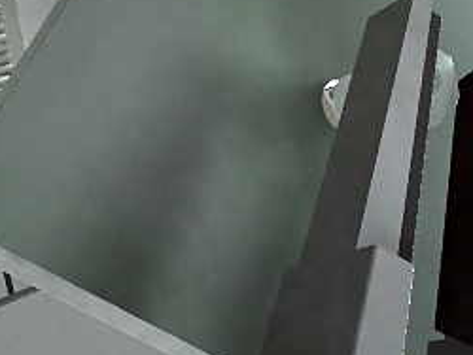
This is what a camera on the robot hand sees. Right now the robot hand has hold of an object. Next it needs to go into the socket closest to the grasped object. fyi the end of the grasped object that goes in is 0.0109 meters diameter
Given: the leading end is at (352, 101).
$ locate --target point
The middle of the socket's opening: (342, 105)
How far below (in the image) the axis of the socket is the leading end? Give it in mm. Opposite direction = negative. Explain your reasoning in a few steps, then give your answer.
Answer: Leading end at (352, 101), socket at (342, 105)
Gap along the axis ≈ 3.4 mm
Pushed straight in, it lands at (342, 105)
Its miss has a component of 0.4 px toward the top of the picture
Scale that way ≈ 4.84 px/mm
Offset = 0.4 / 4.84 = 0.1 mm
Answer: -0.1
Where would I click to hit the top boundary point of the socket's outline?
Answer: (333, 79)
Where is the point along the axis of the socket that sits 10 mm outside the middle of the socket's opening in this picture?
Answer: (373, 93)
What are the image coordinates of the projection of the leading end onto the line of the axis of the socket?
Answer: (352, 101)
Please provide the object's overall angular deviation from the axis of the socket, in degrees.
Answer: 7 degrees
